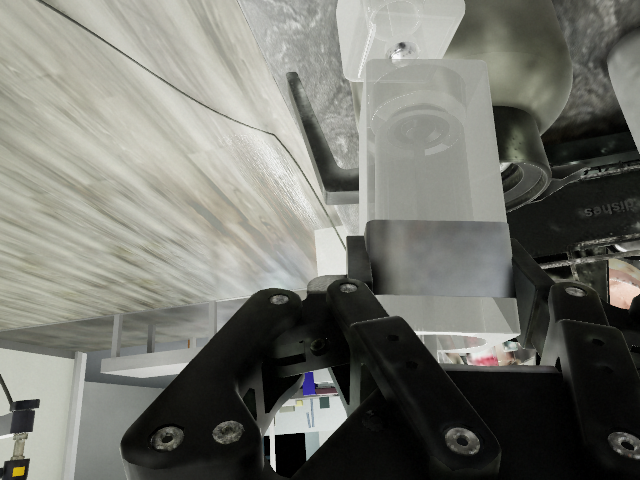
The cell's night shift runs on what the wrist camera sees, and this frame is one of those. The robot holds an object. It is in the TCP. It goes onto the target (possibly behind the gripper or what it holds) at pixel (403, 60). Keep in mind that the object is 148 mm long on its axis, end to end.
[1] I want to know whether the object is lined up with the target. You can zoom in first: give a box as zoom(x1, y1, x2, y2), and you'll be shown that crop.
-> zoom(330, 0, 550, 220)
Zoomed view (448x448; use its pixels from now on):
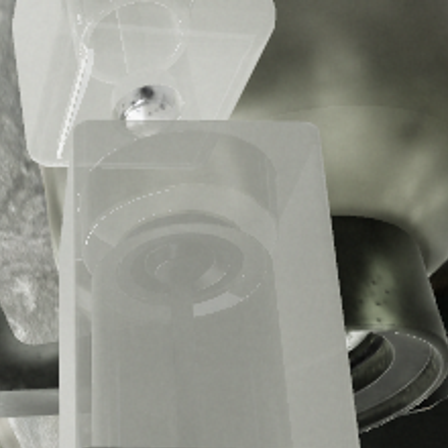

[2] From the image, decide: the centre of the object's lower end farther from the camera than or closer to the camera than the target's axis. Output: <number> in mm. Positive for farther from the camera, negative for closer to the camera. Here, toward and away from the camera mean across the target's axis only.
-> -4.1

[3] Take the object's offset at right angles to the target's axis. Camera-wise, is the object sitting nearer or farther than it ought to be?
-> nearer

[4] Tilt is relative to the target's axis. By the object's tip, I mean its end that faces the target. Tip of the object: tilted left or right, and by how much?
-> Right by 6°

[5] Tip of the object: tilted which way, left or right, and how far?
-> 6° to the right

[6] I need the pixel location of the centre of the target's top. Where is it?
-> (148, 122)

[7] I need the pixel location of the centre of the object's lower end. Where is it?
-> (175, 198)

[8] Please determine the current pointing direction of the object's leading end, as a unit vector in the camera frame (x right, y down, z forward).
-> [0.03, -0.93, 0.36]

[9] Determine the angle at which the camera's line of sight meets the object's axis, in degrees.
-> 52 degrees

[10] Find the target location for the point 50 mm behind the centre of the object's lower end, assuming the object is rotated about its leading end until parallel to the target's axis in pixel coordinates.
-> (216, 409)

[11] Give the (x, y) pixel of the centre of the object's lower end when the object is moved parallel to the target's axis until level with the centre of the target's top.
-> (158, 106)
